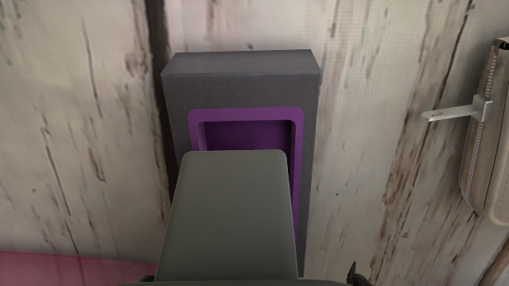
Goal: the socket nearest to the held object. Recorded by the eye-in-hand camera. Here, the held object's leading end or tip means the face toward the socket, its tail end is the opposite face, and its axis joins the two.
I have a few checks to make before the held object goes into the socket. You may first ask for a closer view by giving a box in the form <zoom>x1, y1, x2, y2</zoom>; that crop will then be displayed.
<zoom>130, 6, 410, 286</zoom>
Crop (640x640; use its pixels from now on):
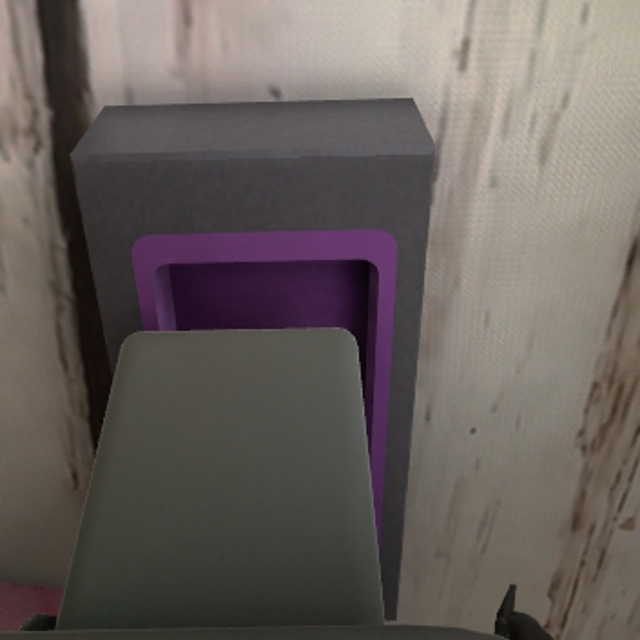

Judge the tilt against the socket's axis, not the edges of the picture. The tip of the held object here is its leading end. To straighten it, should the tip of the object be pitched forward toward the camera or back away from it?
The tip should be pitched back away from the camera.

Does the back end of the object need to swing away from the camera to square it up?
No

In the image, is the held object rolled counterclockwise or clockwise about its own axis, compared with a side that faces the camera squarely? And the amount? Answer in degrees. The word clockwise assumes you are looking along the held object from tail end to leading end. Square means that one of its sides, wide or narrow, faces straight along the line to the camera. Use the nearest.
Counterclockwise, 5 degrees

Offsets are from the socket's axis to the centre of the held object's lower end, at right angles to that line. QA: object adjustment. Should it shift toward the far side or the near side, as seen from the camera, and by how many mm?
Far side, 2 mm
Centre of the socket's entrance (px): (272, 429)
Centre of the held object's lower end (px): (252, 464)
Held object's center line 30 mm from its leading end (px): (245, 630)
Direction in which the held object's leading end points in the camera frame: [0.00, -0.67, 0.74]
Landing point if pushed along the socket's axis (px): (254, 421)
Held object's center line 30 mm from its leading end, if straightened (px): (242, 610)
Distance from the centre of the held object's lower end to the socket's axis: 4 mm
